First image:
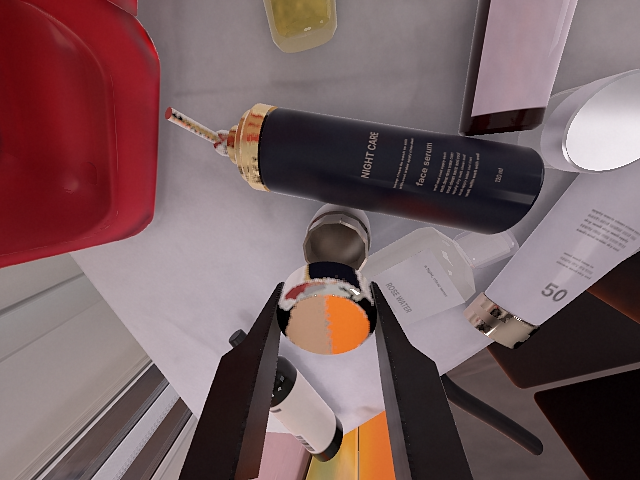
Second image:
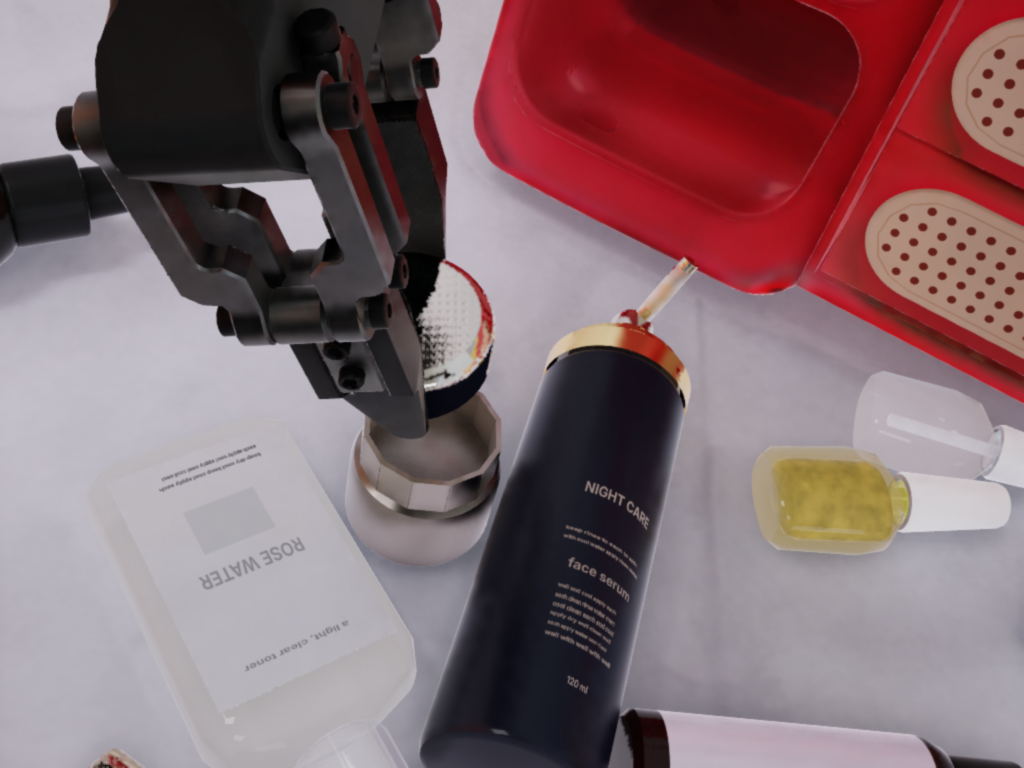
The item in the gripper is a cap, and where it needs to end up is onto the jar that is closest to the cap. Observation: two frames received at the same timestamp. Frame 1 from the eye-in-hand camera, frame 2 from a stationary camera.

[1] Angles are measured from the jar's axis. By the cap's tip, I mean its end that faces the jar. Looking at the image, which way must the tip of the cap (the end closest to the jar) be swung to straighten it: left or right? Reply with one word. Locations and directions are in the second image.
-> left
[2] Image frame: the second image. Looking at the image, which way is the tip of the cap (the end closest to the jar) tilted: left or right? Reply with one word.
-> right
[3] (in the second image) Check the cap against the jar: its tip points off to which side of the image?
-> Right
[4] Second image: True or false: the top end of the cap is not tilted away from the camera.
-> True
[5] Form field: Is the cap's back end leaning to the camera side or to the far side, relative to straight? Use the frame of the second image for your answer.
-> The back end leans 7° to the camera side.
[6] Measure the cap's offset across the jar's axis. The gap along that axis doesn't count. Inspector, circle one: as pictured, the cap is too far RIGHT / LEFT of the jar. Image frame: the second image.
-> Left
